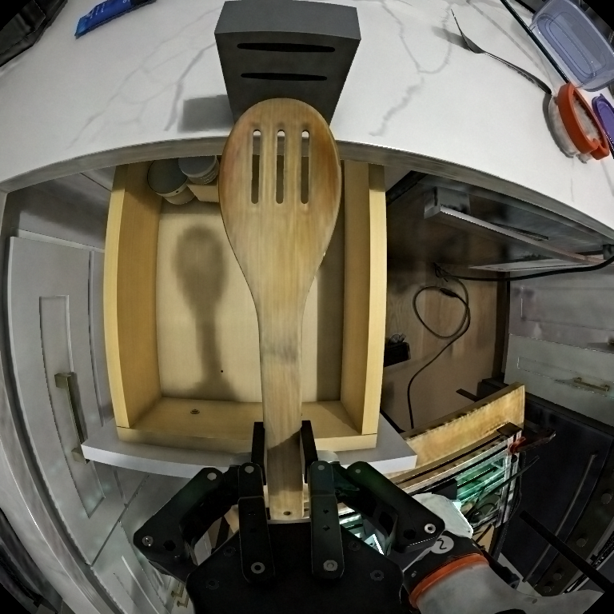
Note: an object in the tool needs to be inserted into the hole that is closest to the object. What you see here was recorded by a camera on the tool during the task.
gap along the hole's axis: 16.2 mm
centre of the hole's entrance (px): [283, 76]
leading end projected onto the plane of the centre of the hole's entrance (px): [284, 77]
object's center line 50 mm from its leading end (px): [280, 187]
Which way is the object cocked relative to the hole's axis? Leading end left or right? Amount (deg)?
left, 1 deg
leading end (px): [282, 98]
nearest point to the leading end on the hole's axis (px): [282, 97]
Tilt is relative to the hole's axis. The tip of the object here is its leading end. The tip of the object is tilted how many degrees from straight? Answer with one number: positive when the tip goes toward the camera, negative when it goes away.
+11°
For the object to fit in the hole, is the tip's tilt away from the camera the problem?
No
